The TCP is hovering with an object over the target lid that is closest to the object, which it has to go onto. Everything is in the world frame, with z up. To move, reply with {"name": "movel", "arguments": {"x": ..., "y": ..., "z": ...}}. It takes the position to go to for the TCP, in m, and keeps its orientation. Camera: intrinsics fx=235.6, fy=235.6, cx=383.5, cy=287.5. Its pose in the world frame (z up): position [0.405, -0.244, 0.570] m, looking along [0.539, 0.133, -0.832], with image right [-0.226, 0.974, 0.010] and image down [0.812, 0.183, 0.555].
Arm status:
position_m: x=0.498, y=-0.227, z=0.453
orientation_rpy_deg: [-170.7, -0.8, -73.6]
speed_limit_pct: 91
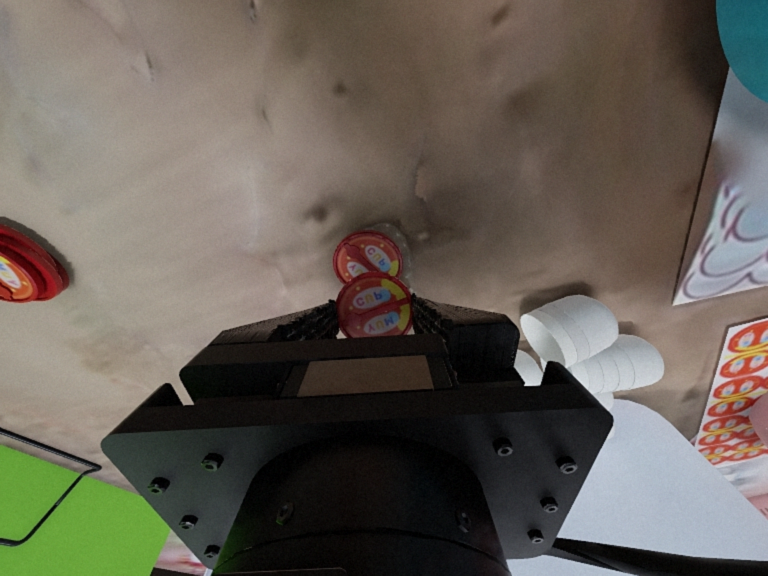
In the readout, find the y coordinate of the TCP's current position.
-0.227 m
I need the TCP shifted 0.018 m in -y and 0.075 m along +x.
{"name": "movel", "arguments": {"x": 0.573, "y": -0.245, "z": 0.453}}
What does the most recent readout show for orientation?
[-170.7, -0.8, -73.6]
